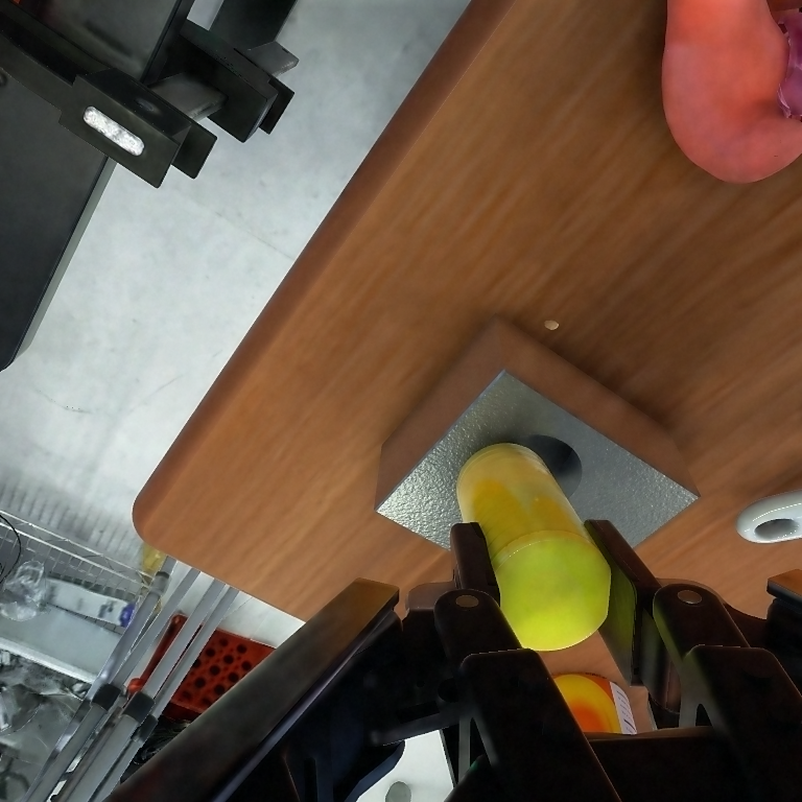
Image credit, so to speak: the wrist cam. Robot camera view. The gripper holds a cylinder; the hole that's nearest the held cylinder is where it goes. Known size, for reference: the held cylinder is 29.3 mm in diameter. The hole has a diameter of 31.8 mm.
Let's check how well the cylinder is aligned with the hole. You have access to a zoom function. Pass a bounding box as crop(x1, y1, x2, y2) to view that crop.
crop(190, 330, 630, 770)
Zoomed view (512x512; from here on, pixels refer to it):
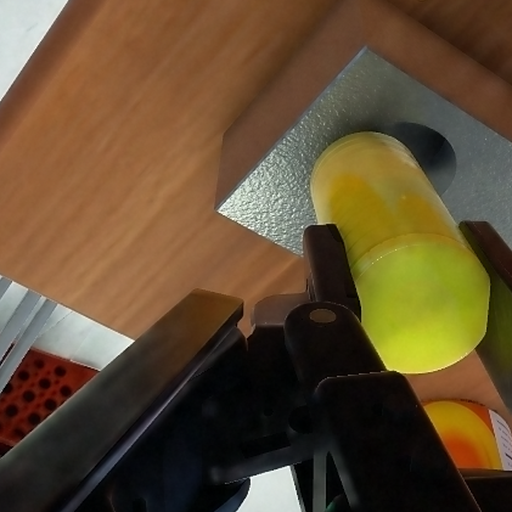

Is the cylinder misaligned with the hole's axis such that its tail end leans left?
no

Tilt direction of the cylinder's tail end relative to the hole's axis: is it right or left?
right

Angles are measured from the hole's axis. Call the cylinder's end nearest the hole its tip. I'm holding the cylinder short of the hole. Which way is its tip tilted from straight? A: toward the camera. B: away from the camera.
B

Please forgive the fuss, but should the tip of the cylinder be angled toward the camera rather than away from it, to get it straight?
Yes

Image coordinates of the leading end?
[364, 182]

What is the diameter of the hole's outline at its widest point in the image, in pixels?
119 px

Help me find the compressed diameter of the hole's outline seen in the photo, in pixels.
90 px

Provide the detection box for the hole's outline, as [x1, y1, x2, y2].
[338, 122, 456, 212]

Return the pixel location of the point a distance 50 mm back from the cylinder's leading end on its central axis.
[407, 282]

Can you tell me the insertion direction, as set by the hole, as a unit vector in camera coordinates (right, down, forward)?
[0.05, -0.55, 0.83]

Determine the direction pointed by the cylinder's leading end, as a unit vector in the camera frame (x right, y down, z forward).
[-0.03, -0.28, 0.96]

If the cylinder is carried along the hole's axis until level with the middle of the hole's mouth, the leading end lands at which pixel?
[363, 169]
